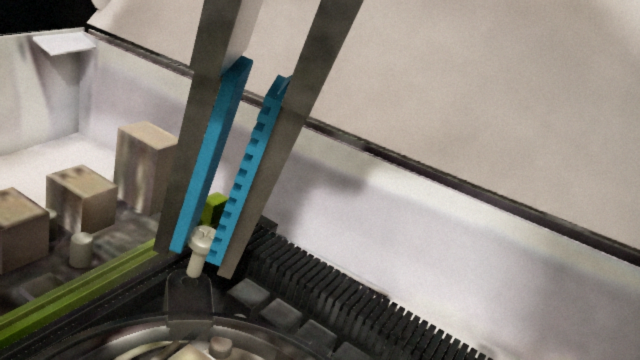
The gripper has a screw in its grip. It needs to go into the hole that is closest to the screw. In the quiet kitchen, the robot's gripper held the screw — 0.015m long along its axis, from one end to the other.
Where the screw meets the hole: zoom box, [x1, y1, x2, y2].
[130, 210, 240, 320]
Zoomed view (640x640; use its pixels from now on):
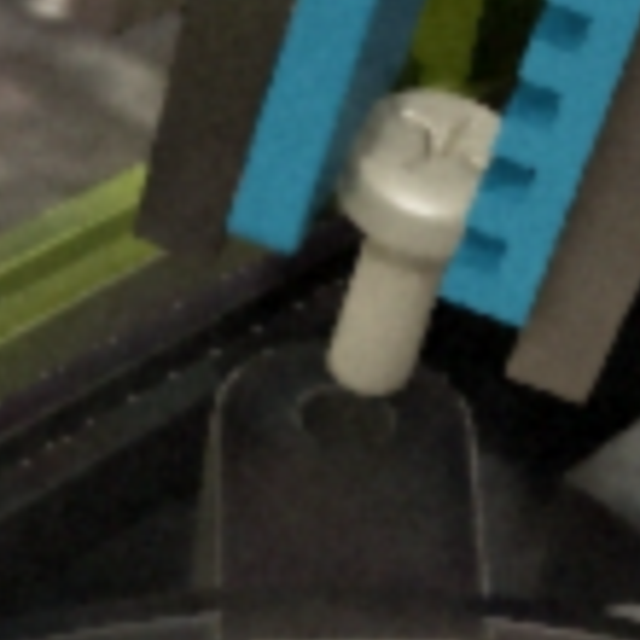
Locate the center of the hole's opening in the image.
(344, 415)
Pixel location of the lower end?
(368, 368)
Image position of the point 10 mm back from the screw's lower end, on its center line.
(415, 224)
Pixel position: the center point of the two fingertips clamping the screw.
(423, 193)
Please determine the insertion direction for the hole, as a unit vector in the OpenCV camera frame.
[-0.25, 0.86, 0.45]
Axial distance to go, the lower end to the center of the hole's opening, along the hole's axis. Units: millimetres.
1.5 mm
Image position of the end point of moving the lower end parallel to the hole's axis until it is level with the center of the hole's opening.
(363, 392)
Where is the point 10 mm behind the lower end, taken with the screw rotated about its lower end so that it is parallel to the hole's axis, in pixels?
(398, 199)
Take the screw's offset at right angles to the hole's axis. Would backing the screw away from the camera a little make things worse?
Yes
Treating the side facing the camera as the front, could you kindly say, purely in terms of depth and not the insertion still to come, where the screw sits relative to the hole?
Behind it
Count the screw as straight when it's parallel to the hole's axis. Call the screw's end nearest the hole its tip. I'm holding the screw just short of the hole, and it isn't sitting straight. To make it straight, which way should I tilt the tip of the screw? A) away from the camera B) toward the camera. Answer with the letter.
B
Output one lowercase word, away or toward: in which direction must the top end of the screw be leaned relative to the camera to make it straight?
away
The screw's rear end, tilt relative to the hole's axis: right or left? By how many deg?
5.5° right
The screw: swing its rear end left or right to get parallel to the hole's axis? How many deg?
5.5° left
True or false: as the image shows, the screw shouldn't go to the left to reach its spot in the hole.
False
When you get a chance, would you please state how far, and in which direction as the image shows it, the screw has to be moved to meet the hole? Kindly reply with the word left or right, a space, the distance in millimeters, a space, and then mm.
left 0.7 mm
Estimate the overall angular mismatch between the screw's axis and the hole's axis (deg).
10.0
